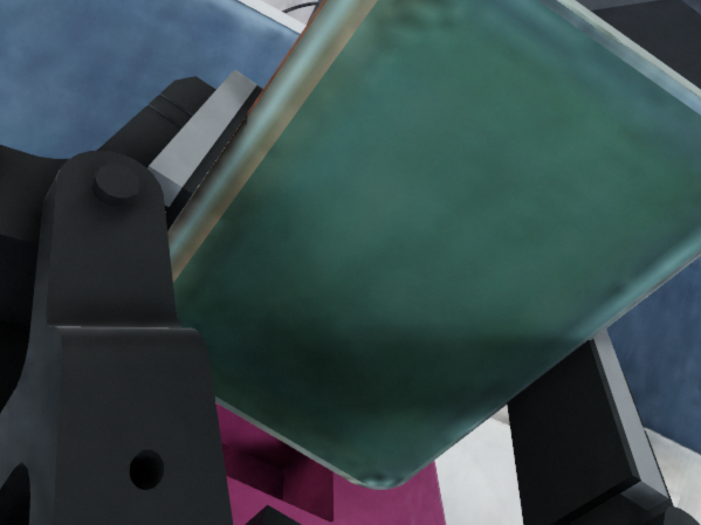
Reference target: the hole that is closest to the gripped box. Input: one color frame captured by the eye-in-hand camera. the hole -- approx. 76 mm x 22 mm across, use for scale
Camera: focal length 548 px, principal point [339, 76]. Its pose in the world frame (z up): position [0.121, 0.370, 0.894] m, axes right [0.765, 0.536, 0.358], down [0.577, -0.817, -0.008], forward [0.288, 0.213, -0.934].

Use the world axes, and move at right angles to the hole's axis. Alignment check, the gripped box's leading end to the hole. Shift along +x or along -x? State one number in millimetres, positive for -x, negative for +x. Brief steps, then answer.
Move down in the image ≈ -0.2 mm, along [0.81, -0.30, 0.50]
Move farther from the camera ≈ 0.0 mm, along [0.59, 0.42, -0.69]
x: -0.2 × 0.81 + 0.0 × 0.59 = -0.2 mm
Final answer: +0.2

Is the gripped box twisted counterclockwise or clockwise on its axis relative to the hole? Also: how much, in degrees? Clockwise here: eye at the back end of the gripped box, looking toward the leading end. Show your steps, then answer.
Across its leading end, its midline runs from [137, 309] to [370, 449]
Matched to the hole, that would run from [127, 329] to [371, 427]
So it's rolled about 9° clockwise
Final answer: 9 deg clockwise

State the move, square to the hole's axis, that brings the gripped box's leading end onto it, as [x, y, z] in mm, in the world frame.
[-0.2, 0.1, -0.1]

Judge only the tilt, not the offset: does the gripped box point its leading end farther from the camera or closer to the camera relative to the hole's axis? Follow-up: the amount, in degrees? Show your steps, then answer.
If it were straight, the gripped box would be seen about 47° from end-on
It's seen about 40° from end-on
Its back end leans 47 - 40 = 7° closer to the camera, so its leading end points farther from the camera
Final answer: 7 deg farther

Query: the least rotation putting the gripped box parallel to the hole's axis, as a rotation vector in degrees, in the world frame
[-3, 4, -6]
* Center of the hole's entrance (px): [213, 418]
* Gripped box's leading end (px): [256, 381]
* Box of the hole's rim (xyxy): [51, 311, 333, 523]
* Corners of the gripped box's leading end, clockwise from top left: [156, 279], [374, 411], [366, 493], [114, 345]
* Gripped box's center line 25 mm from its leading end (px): [312, 320]
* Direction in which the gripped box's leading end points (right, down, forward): [-0.55, 0.74, 0.39]
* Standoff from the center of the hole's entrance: 17.3 mm
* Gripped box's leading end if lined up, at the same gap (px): [256, 380]
